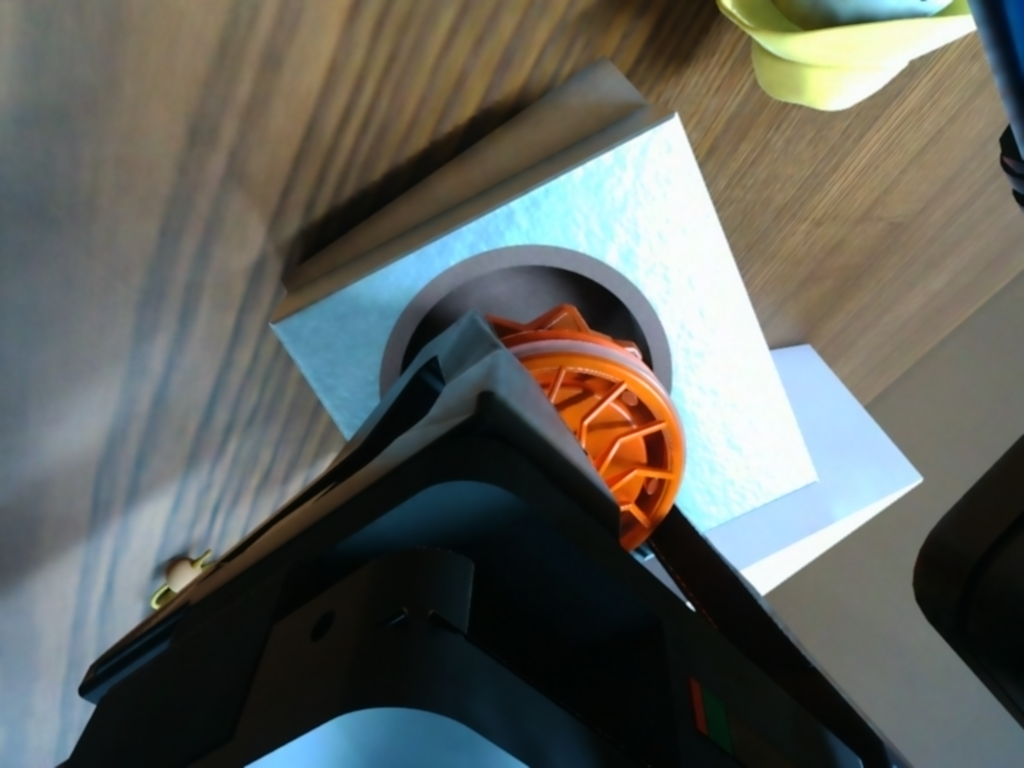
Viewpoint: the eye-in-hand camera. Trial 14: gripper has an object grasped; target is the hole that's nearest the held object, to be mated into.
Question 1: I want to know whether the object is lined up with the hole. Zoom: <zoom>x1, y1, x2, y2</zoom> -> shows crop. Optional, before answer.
<zoom>300, 210, 720, 630</zoom>
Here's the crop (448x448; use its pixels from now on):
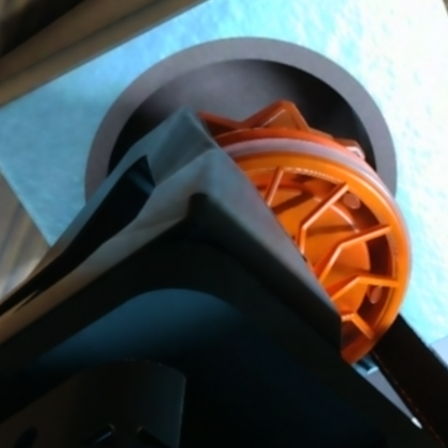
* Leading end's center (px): [250, 218]
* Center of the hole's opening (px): [242, 191]
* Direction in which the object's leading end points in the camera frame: [-0.12, -0.45, 0.88]
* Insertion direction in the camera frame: [-0.08, -0.39, 0.92]
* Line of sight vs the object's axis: 31°
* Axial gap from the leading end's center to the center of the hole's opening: 7.2 mm
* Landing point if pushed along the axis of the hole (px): [246, 203]

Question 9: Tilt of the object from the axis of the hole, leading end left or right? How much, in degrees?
Left, 1°

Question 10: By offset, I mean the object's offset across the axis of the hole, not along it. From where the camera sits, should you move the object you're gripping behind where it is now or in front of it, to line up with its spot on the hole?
In front

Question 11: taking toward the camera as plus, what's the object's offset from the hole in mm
-2.8 mm

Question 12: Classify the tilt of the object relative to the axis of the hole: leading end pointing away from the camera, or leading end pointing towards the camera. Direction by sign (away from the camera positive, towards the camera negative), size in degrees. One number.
-4

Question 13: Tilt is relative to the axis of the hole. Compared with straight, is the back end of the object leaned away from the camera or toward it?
Away from the camera
